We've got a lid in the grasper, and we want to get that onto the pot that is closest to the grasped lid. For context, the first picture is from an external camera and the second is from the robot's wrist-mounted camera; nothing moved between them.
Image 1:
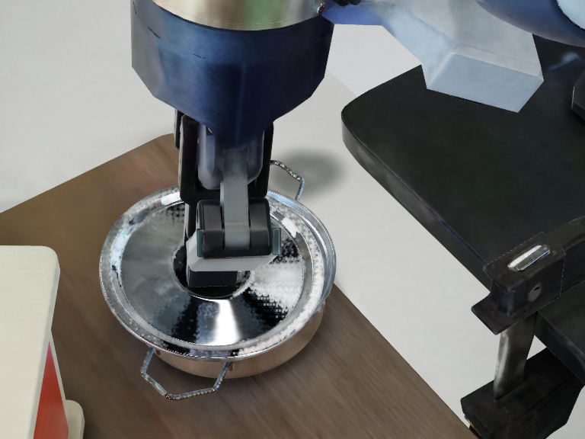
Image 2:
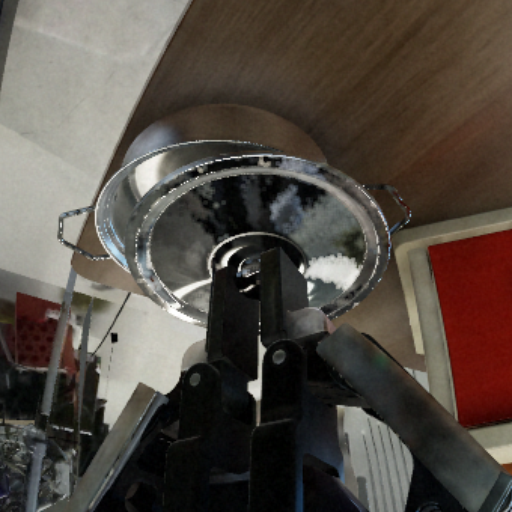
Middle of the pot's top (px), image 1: (225, 263)
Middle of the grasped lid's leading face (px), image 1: (212, 270)
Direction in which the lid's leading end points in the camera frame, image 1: [-0.08, 0.63, 0.77]
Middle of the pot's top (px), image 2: (222, 238)
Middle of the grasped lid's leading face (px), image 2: (257, 259)
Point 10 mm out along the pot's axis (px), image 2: (220, 260)
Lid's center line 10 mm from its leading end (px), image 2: (257, 280)
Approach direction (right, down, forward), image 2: [0.03, -0.86, 0.51]
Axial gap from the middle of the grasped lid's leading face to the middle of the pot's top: 9.9 mm
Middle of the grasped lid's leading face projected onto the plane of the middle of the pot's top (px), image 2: (257, 238)
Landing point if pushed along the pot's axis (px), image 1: (213, 285)
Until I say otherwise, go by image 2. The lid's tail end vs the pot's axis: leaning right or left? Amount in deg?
0 degrees
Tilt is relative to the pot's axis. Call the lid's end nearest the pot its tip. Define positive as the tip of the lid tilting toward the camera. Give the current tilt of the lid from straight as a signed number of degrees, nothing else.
-7
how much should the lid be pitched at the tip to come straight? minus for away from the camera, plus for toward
+7°
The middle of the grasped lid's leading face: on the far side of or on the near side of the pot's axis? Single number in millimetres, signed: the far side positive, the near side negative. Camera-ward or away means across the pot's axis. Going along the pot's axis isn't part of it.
-1.3
